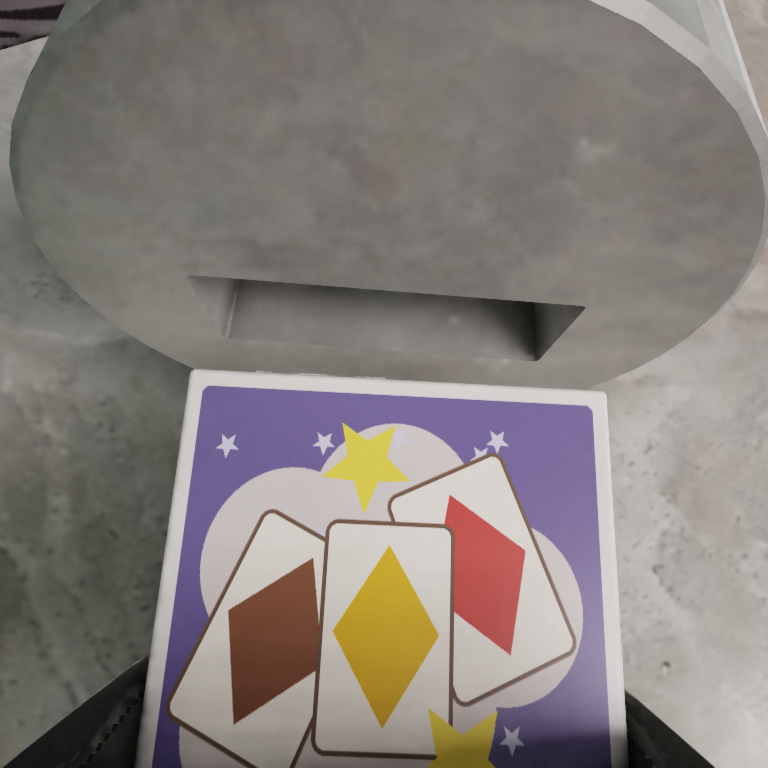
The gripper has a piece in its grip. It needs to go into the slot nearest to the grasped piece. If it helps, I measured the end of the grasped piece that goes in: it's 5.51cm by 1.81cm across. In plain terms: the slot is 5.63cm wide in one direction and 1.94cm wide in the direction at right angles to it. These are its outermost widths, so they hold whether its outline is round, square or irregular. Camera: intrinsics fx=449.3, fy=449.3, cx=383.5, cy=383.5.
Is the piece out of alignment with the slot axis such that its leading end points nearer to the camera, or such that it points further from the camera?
nearer
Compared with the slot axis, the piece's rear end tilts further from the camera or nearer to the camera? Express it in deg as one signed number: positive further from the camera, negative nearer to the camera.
+9
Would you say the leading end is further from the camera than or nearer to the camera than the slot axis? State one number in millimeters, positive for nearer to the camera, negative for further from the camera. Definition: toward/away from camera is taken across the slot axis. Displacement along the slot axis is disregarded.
+0.1
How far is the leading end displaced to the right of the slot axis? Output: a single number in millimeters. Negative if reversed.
+2.5
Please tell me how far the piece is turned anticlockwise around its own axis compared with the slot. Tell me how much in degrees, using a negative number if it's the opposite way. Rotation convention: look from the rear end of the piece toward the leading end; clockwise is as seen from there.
0
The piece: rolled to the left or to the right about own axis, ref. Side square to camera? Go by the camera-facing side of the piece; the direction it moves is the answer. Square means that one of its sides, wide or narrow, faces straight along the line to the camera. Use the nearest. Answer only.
right
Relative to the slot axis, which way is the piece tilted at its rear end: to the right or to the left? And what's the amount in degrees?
1 degree right
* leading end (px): (396, 389)
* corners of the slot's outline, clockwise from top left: (184, 274), (587, 306), (537, 361), (224, 337)
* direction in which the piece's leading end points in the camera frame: [0.05, -0.98, 0.21]
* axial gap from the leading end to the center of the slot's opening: 11.1 mm
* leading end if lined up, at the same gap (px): (380, 388)
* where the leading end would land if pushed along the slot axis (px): (400, 324)
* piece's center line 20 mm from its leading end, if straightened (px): (388, 528)
